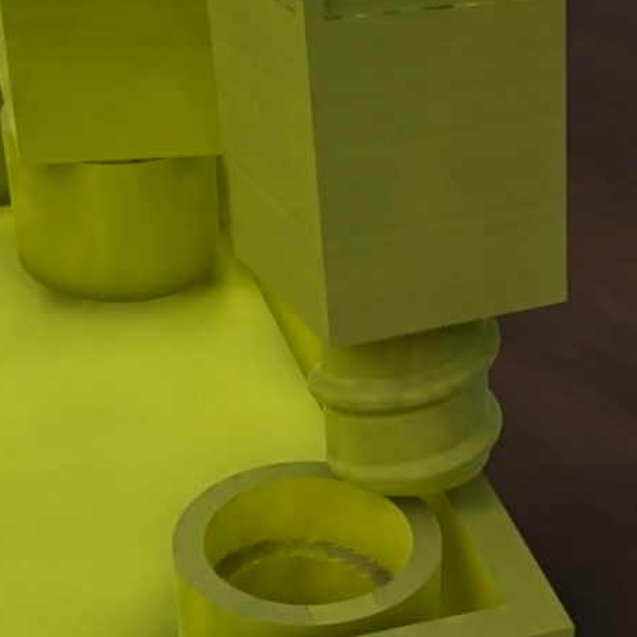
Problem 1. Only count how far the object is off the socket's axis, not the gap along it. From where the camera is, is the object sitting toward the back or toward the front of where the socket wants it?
back
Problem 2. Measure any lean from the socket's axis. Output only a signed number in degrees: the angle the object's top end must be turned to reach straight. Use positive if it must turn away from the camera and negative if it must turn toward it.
-8
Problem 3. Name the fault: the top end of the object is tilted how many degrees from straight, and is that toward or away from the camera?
8 degrees away from the camera
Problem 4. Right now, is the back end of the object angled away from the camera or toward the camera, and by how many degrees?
Away from the camera, 8 degrees
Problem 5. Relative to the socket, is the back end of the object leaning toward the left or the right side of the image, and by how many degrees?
Toward the left side, 4 degrees
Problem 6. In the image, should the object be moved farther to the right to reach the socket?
No
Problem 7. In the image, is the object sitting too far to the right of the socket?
Yes
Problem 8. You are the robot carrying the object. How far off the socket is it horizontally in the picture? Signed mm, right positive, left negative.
+12 mm
